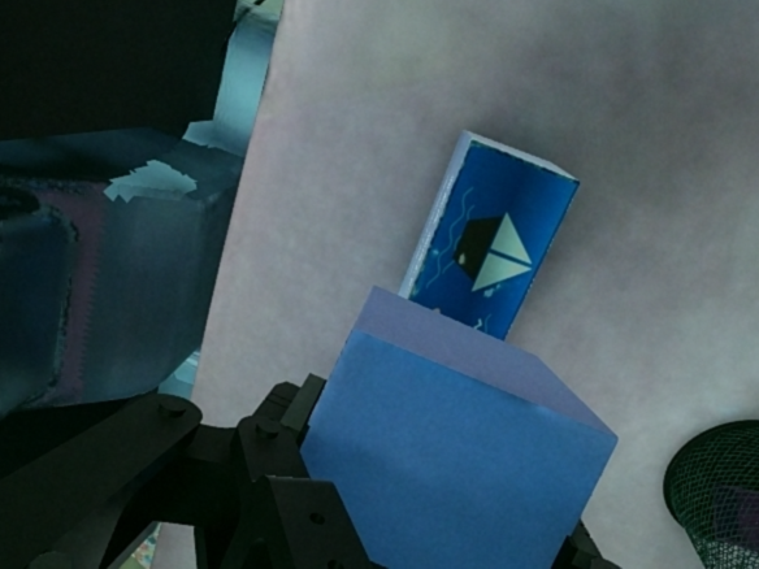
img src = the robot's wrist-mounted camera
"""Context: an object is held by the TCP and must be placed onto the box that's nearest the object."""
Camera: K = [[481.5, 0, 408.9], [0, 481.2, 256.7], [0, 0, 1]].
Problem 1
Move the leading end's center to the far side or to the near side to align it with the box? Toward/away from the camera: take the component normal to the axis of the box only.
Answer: Far side

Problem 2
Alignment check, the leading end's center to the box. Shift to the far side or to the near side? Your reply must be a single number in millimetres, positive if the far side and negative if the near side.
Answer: 10.2

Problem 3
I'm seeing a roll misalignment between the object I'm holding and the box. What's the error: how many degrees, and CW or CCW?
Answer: 5° CW

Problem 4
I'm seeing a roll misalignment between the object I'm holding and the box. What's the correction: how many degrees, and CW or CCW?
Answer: 5° CCW

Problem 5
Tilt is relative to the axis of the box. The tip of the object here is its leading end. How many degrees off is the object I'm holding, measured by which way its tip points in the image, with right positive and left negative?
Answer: -4°

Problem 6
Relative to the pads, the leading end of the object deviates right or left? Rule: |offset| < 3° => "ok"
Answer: ok

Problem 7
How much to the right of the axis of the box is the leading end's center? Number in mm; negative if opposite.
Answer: -2.8

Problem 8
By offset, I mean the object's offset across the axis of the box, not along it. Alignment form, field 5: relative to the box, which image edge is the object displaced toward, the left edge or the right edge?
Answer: Left edge

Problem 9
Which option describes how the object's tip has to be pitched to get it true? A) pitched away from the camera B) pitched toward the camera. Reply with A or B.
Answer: B

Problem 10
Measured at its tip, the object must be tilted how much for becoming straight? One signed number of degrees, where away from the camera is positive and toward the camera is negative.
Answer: -14°
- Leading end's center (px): (418, 400)
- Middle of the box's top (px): (426, 387)
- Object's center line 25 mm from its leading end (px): (420, 429)
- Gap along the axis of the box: 24.4 mm
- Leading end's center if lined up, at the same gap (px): (423, 423)
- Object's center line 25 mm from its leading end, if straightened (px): (413, 445)
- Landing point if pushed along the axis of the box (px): (421, 366)
